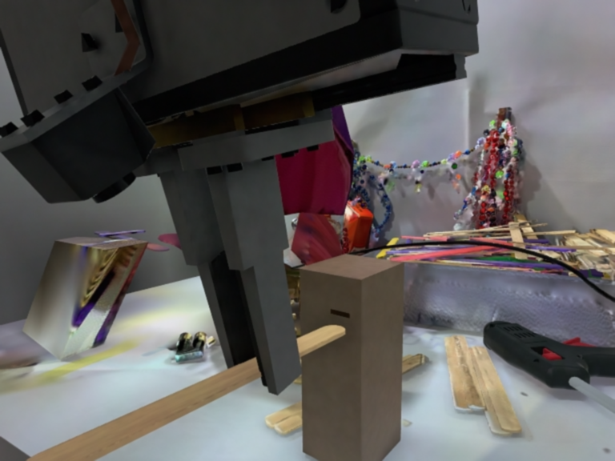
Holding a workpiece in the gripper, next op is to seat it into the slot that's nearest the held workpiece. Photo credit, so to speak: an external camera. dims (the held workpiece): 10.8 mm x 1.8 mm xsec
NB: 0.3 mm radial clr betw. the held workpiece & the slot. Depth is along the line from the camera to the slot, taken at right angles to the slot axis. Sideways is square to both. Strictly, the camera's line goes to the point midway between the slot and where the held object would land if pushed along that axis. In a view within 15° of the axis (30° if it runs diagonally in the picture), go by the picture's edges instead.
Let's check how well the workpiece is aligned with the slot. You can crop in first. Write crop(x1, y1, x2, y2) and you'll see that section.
crop(280, 270, 420, 410)
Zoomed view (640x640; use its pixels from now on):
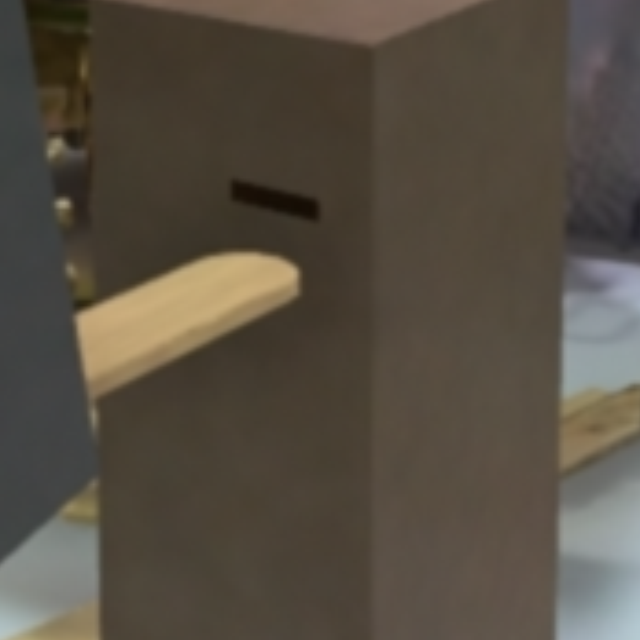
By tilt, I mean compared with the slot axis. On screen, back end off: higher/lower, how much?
Higher, 2°
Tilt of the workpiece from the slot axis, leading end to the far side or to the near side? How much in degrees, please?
1° to the far side
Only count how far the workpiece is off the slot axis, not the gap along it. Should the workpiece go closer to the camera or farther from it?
Farther
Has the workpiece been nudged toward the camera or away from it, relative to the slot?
Toward it
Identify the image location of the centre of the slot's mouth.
[274, 200]
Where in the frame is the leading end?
[275, 264]
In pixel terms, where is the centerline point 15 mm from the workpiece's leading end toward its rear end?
[181, 308]
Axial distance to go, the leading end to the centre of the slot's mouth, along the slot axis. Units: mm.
15.8 mm
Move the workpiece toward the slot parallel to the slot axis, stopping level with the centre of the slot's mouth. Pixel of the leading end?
[362, 218]
